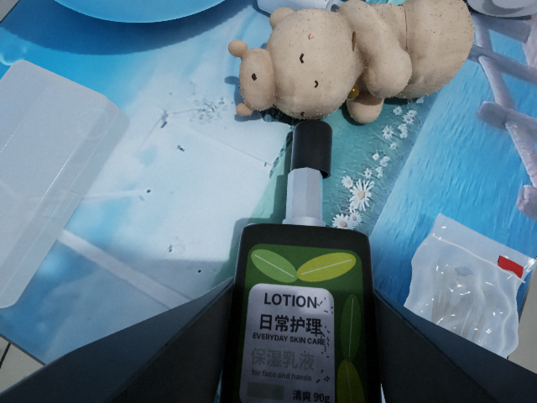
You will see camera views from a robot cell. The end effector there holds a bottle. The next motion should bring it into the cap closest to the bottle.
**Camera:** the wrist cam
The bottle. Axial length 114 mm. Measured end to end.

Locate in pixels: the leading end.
(305, 175)
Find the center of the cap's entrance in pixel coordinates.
(310, 174)
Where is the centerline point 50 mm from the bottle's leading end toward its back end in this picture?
(301, 282)
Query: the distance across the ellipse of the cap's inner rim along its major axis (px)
35 px
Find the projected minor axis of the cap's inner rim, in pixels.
11 px
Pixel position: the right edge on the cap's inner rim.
(328, 175)
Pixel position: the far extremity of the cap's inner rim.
(309, 179)
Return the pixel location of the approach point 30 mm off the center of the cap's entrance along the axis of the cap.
(307, 231)
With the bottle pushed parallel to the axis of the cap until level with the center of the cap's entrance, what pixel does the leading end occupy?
(305, 167)
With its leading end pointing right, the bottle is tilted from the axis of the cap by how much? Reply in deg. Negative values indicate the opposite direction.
-2
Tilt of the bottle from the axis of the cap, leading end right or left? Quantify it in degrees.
Left, 2°
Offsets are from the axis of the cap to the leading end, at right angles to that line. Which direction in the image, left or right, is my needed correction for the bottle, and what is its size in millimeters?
Right, 2.6 mm
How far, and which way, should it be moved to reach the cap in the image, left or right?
2.6 mm right
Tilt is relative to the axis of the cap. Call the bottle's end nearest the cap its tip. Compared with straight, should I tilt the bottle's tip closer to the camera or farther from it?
Closer to the camera.
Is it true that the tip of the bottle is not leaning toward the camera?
Yes
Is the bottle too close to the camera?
Yes.
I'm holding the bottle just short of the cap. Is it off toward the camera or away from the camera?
It's off toward the camera.
